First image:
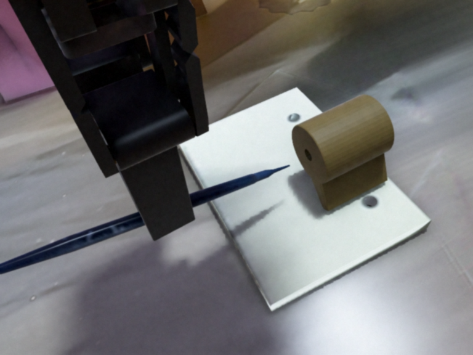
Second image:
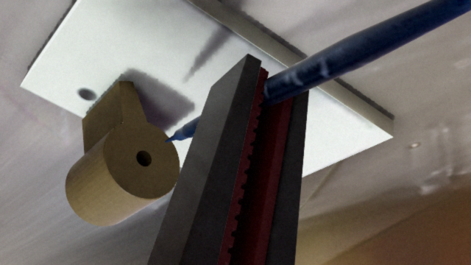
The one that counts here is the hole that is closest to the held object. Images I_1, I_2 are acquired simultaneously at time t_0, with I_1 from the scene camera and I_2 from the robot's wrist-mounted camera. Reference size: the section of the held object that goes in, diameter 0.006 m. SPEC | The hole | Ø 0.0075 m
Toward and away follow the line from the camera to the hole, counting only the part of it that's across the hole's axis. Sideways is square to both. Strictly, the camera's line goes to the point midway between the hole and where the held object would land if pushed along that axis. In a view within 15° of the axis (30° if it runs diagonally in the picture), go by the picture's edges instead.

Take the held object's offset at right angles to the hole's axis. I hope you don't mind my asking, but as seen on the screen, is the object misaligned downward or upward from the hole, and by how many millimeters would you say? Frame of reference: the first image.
Downward, 0.7 mm
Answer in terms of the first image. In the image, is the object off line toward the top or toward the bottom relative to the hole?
Toward the bottom
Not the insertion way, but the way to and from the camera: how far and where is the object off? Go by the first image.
6.9 mm too far from the camera
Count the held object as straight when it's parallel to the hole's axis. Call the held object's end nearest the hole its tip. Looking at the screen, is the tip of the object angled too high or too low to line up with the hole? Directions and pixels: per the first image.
Too low
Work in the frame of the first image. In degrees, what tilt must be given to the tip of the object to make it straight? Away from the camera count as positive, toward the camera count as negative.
-16.9°
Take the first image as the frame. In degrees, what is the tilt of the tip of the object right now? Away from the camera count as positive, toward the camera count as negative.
+16.9°
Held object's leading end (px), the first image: (289, 165)
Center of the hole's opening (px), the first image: (308, 155)
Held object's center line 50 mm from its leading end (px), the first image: (216, 191)
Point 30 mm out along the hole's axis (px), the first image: (263, 177)
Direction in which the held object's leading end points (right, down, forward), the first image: [0.85, -0.30, 0.43]
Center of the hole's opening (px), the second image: (144, 158)
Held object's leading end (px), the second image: (165, 141)
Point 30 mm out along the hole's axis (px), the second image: (179, 132)
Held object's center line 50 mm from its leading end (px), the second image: (213, 118)
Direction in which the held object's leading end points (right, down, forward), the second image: [-0.46, 0.18, 0.87]
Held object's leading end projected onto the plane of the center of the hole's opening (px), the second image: (153, 150)
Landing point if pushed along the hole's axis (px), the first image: (305, 157)
